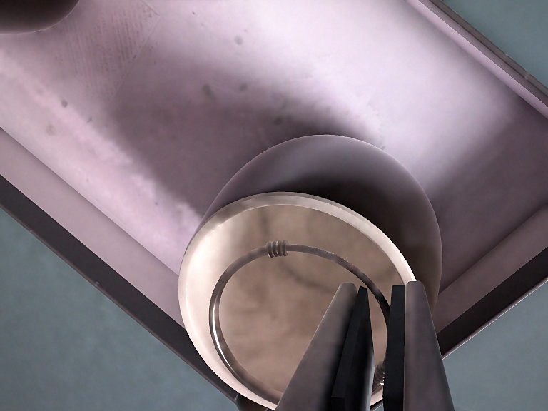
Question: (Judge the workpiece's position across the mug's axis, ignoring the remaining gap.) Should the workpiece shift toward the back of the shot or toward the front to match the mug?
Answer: Toward the back
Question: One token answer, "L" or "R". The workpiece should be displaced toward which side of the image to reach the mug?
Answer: L
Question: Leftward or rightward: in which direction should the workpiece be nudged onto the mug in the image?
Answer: Leftward
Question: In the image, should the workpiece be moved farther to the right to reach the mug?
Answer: No
